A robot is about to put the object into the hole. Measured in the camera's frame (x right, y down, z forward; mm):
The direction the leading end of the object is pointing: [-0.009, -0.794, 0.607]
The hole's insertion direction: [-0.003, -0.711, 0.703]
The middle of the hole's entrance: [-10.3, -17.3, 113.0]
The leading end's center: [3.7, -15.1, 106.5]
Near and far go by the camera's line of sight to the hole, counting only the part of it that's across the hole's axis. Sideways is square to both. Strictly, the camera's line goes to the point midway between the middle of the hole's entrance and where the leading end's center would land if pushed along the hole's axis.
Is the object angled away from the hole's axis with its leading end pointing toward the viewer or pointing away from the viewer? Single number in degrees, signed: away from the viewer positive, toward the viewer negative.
-7

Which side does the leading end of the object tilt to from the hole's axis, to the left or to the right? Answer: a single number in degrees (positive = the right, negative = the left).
-1

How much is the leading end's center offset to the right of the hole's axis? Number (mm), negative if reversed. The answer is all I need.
13.8

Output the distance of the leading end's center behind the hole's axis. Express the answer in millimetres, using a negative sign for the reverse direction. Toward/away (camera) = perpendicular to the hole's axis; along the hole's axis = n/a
-3.8
